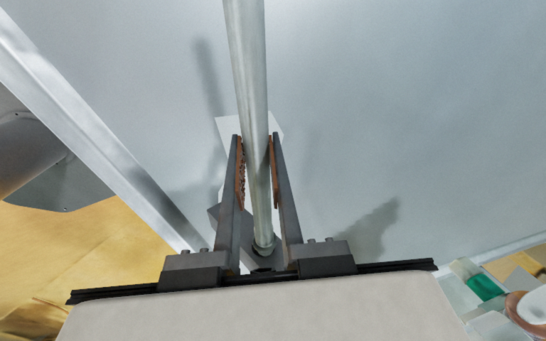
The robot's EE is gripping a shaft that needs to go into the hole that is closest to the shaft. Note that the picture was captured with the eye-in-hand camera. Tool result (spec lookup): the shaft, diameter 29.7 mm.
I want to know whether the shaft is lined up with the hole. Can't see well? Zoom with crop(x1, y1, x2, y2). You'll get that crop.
crop(210, 170, 330, 290)
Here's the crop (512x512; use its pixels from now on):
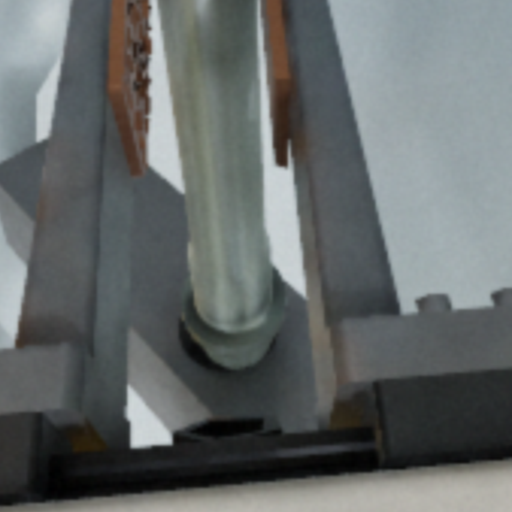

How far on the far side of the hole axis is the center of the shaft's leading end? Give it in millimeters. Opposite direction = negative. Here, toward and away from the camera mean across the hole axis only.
-5

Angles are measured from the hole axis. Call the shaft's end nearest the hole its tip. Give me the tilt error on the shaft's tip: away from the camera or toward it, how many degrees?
Away from the camera, 8°

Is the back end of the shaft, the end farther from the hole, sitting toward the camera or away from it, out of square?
Toward the camera

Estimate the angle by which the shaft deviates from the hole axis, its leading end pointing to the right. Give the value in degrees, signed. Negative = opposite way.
1
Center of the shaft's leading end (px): (237, 335)
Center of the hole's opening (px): (228, 325)
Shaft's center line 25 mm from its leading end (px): (233, 292)
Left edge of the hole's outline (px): (178, 330)
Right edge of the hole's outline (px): (278, 320)
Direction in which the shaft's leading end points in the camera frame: [0.02, 0.75, 0.66]
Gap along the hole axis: 2 mm
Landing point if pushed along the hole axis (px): (237, 339)
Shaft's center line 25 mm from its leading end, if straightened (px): (233, 281)
